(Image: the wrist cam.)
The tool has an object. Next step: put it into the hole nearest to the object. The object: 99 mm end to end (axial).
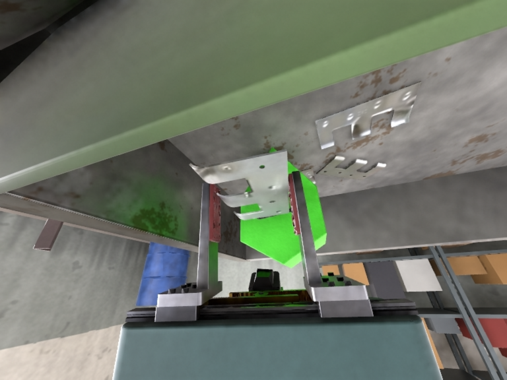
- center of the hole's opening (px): (278, 213)
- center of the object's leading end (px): (263, 216)
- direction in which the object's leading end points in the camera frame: [0.19, 0.42, 0.89]
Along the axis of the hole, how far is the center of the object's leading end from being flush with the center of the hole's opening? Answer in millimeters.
Unclear at this size: probably 11 to 32 mm. A closer look would settle it.
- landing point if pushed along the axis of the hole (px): (269, 223)
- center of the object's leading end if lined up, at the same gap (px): (273, 205)
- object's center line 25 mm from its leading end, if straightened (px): (255, 207)
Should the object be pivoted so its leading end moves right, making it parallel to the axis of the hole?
yes
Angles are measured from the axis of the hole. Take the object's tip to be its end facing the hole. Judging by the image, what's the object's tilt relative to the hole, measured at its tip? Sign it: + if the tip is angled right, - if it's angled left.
-8°
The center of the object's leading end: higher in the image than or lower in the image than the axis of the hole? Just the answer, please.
lower
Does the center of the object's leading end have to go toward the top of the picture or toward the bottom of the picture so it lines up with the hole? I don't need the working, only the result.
up
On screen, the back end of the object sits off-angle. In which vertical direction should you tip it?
Up
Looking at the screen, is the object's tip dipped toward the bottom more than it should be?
No
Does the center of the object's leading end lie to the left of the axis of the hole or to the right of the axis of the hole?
left
